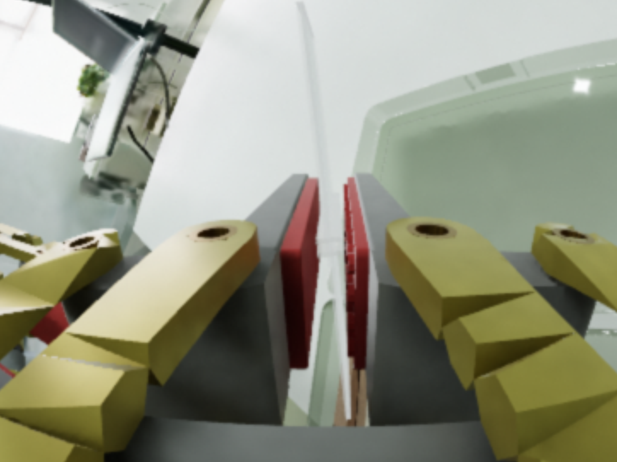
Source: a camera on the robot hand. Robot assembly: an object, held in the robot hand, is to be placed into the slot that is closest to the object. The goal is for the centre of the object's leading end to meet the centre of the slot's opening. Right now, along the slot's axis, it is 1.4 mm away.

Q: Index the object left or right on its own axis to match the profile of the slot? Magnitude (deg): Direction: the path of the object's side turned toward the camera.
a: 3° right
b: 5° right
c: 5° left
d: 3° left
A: c
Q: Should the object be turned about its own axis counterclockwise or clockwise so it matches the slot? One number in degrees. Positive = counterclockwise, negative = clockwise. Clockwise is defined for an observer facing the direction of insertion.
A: -5
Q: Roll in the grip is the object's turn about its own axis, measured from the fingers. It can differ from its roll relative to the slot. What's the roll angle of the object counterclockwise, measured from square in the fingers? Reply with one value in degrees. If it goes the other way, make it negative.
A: 0
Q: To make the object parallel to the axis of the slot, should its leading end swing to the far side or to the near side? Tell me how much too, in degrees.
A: Near side, 1°
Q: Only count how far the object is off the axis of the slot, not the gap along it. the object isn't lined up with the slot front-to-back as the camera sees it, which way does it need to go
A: forward, toward the camera
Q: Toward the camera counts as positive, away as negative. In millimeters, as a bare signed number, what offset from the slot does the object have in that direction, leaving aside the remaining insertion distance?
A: -1.7
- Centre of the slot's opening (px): (355, 378)
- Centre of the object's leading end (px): (347, 372)
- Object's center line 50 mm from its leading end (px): (332, 236)
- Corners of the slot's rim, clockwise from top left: (355, 339), (362, 339), (355, 428), (346, 428)
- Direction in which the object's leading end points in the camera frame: [0.11, 0.88, 0.46]
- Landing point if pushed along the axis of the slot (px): (347, 375)
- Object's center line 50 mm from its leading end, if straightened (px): (335, 235)
